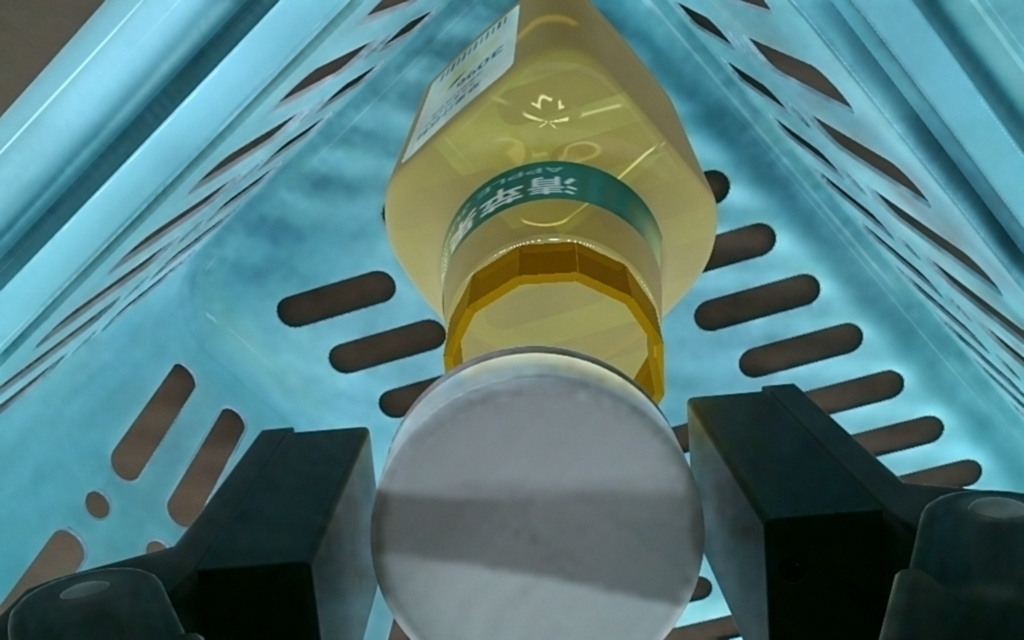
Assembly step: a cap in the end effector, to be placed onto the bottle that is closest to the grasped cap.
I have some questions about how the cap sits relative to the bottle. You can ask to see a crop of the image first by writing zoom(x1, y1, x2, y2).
zoom(260, 110, 790, 640)
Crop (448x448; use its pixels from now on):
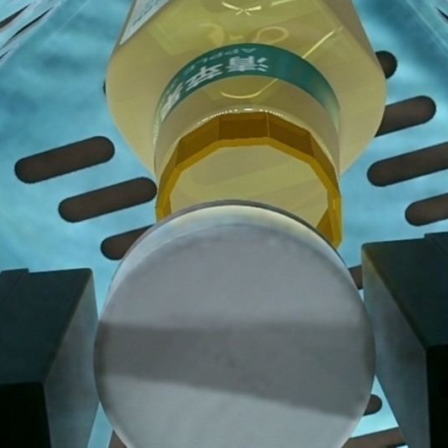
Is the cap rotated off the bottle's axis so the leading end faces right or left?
left
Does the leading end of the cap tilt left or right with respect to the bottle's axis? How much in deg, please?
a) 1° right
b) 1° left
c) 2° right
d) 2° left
d
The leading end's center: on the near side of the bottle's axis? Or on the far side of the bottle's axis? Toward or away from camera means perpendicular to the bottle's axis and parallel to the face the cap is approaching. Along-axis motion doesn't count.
far side
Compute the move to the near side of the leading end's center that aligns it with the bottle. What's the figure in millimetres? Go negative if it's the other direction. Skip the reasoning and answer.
4.6
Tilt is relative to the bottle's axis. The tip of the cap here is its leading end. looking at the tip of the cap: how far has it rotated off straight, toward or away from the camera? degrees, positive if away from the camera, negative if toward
+15°
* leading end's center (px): (231, 324)
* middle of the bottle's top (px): (248, 223)
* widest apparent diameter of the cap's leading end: 257 px
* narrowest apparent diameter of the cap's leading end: 245 px
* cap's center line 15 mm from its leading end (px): (234, 360)
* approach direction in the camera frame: [0.03, -0.41, 0.91]
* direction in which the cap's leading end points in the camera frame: [0.00, -0.16, 0.99]
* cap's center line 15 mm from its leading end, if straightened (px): (231, 386)
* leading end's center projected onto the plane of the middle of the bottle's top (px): (232, 247)
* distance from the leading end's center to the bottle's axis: 5.4 mm
